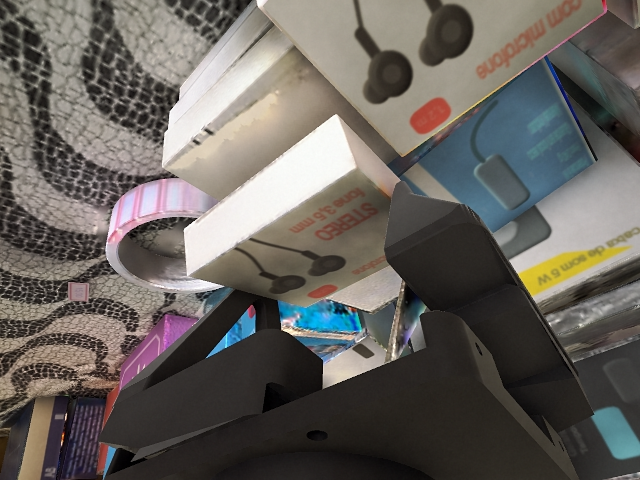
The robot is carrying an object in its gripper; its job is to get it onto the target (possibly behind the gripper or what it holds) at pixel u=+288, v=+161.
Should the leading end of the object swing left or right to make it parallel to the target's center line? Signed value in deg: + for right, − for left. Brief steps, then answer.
Leading end at [310, 211]
20 mm back along its center line: [321, 250]
If it were straight, that would be at [319, 247]
The difference has a component of 2.0 px right
At about 2.46 px/mm, that's 2.0 / 2.46 = 0.8 mm
Its rear end leans asin(0.8 / 20) = 2° that way, so its leading end points left
=> +2
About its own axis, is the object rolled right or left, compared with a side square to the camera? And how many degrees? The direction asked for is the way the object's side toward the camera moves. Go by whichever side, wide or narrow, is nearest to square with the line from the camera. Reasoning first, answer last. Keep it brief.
Across its leading end, its midline runs from [247, 251] to [386, 164]
Square to the camera, that would run from [225, 235] to [395, 187]
So it's rolled about 28° left
=> Left, 28°
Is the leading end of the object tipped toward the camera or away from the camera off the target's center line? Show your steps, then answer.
Leading end at [310, 211]
20 mm back along its center line: [321, 250]
If it were straight, that would be at [319, 247]
The difference has a component of 4.2 px away from the camera
At about 1.45 px/mm, that's 4.2 / 1.45 = 2.9 mm
Its rear end leans asin(2.9 / 20) = 8° that way, so its leading end points toward the camera
=> Toward
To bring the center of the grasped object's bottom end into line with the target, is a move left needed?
Yes
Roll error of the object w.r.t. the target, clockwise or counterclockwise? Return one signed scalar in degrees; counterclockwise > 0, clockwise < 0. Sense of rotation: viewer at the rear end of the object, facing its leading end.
-1
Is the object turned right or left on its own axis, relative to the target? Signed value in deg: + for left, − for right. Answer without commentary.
-1
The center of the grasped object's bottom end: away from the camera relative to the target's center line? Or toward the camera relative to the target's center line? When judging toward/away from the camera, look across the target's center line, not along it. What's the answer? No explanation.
Away
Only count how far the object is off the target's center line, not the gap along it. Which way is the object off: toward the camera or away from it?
Away from the camera, 14.7 mm.
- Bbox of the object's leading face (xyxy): [180, 112, 421, 269]
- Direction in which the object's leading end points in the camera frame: [-0.24, -0.84, 0.49]
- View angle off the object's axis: 56°
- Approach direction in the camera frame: [-0.19, -0.77, 0.61]
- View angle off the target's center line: 41°
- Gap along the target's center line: 17.7 mm
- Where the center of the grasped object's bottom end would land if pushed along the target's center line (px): [304, 183]
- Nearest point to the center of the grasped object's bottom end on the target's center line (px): [294, 190]
